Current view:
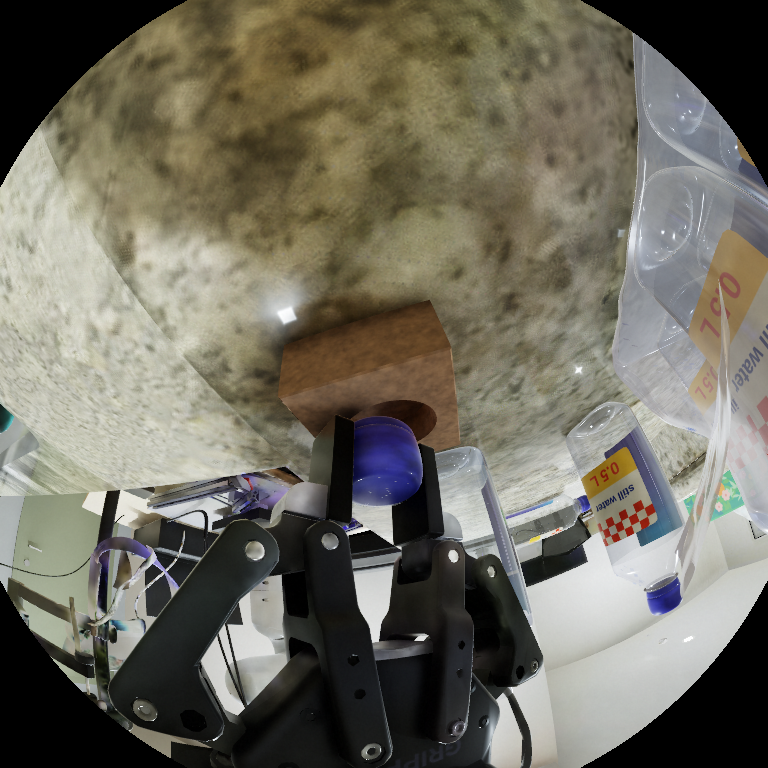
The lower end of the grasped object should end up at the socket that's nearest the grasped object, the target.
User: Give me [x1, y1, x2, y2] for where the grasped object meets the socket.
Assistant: [260, 350, 480, 570]
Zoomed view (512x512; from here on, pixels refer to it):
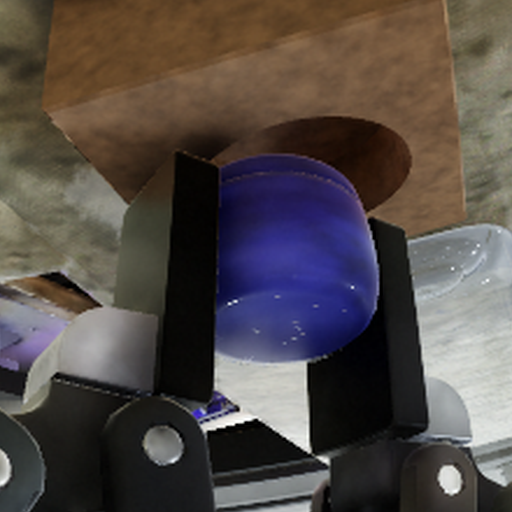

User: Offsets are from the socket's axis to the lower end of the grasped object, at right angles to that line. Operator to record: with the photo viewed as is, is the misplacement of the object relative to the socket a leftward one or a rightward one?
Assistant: Leftward

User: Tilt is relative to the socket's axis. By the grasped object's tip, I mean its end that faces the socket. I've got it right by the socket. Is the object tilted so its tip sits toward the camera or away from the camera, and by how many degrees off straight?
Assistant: Tip away from the camera, 9.1°

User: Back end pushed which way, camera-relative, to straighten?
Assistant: Away from the camera.

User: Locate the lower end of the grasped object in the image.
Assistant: (270, 208)

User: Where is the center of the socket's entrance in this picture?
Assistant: (307, 181)

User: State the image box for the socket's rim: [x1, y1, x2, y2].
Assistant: [200, 116, 411, 233]

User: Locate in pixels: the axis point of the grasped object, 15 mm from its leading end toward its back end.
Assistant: (277, 284)

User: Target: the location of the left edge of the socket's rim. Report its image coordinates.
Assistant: (201, 199)

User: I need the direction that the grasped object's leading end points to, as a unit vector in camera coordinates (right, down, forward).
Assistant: [-0.08, -0.65, 0.76]

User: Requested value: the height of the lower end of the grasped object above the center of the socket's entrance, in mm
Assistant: 4.3

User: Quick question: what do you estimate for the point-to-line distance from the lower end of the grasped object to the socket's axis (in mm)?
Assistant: 6.8
